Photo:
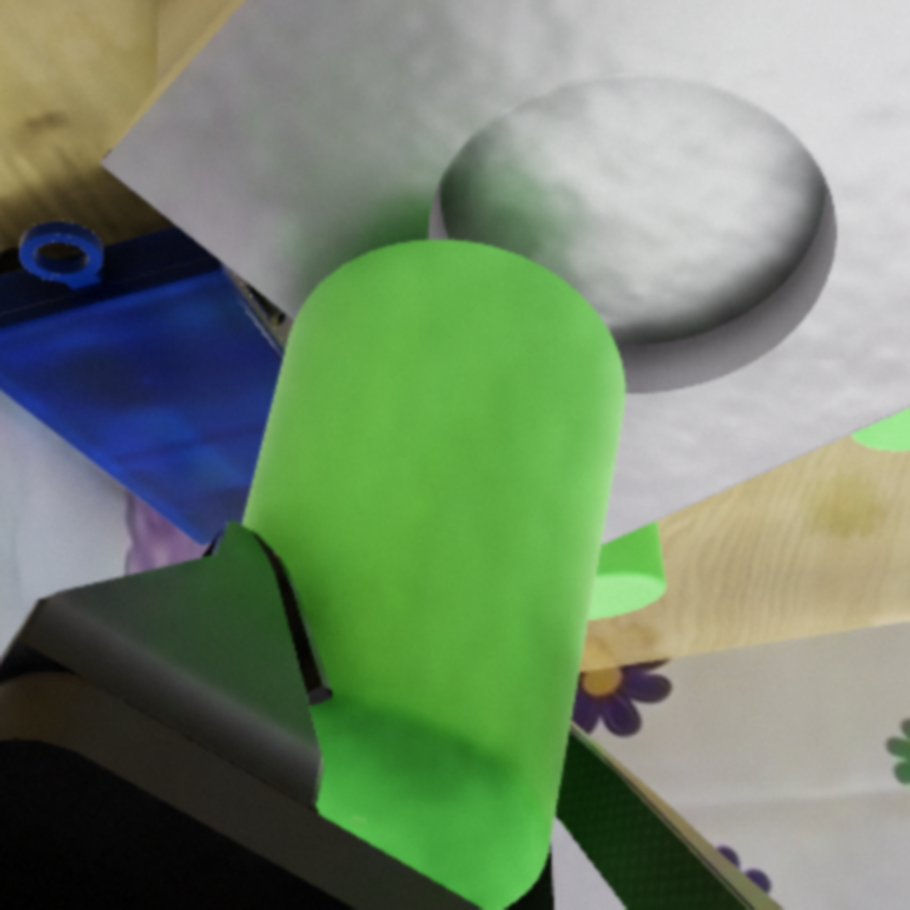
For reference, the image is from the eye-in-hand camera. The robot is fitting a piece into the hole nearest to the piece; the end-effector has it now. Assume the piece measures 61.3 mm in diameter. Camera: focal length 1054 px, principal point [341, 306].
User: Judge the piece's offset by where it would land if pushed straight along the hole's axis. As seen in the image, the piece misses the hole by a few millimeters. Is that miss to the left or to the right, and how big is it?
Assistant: To the left, 26 mm

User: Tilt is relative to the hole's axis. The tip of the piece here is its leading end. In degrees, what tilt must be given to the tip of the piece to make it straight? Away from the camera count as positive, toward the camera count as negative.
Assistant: -8°

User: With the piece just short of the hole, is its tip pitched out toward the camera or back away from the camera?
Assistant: Back away from the camera

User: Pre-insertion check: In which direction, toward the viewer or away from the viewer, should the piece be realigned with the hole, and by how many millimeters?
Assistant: Toward the viewer, 28 mm
